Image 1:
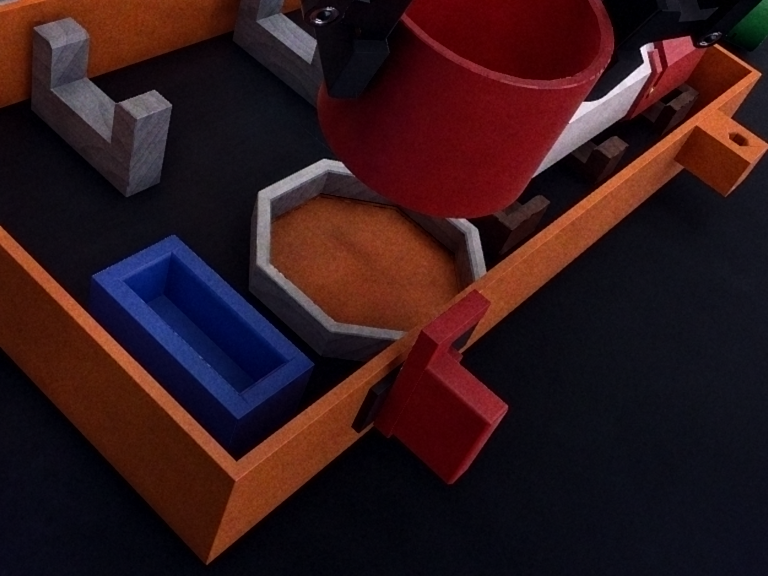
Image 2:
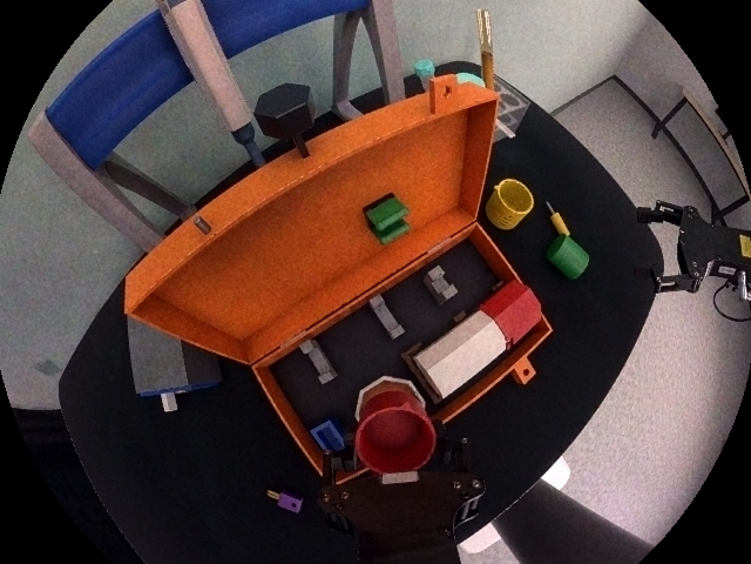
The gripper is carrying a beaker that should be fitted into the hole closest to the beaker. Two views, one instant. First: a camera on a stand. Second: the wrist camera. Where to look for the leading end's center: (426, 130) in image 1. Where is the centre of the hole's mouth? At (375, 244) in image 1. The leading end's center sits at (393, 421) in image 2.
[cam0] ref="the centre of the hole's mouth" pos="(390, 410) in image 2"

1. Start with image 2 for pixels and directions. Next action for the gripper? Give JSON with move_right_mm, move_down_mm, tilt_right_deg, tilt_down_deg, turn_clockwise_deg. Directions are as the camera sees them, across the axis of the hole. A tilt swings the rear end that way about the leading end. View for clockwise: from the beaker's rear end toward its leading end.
{"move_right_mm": -0.7, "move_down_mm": -0.5, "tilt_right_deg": 0, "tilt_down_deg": -6, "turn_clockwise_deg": 0}
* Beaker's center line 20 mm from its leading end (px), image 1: (457, 70)
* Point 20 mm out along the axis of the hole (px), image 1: (397, 192)
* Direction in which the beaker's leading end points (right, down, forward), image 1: [-0.32, 0.56, 0.76]
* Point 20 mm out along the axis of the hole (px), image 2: (391, 415)
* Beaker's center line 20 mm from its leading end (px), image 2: (394, 431)
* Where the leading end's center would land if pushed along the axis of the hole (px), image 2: (391, 410)
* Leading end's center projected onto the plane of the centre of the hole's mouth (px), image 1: (378, 246)
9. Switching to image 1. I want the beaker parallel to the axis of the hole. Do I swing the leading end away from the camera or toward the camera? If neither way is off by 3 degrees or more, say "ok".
Toward
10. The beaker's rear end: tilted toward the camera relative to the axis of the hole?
Yes
